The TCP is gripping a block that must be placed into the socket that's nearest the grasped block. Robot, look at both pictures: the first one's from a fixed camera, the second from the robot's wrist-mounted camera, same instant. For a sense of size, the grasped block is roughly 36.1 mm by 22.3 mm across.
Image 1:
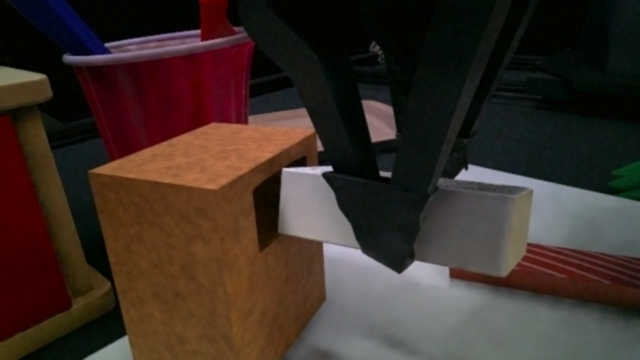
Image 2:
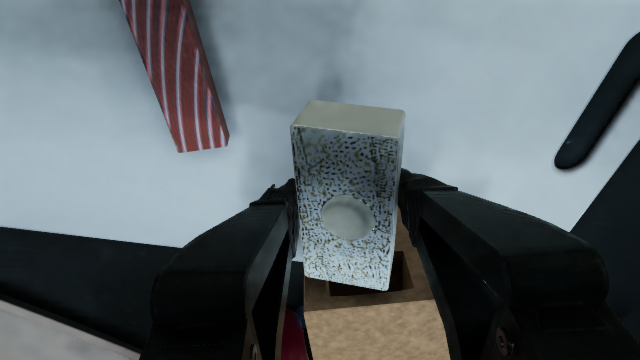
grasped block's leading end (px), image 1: (305, 196)
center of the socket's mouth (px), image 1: (284, 199)
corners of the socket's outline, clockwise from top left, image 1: (252, 188), (306, 152), (310, 209), (259, 254)
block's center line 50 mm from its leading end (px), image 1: (444, 217)
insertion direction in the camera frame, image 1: [-0.90, -0.11, 0.42]
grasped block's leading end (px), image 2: (350, 265)
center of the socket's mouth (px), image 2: (367, 273)
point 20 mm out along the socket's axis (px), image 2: (365, 239)
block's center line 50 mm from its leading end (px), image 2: (349, 171)
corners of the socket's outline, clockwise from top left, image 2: (324, 258), (403, 250), (414, 289), (327, 298)
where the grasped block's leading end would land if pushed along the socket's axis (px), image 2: (350, 272)
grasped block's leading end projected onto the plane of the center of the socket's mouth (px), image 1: (294, 195)
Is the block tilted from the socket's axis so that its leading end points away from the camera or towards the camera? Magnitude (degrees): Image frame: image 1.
away, 4 degrees
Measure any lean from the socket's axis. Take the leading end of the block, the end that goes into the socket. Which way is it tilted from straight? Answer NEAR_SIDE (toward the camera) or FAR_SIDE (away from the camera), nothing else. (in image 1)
FAR_SIDE
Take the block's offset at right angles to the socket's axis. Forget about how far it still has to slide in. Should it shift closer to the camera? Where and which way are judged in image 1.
Yes
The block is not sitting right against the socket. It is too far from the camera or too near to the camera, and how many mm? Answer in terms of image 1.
Too far from the camera, by 6.9 mm.
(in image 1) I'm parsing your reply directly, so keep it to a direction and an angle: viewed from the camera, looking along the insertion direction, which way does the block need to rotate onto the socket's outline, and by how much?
counterclockwise 17°
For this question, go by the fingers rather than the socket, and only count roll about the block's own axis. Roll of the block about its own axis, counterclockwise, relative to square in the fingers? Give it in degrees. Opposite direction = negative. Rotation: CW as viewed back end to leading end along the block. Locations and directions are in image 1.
-17
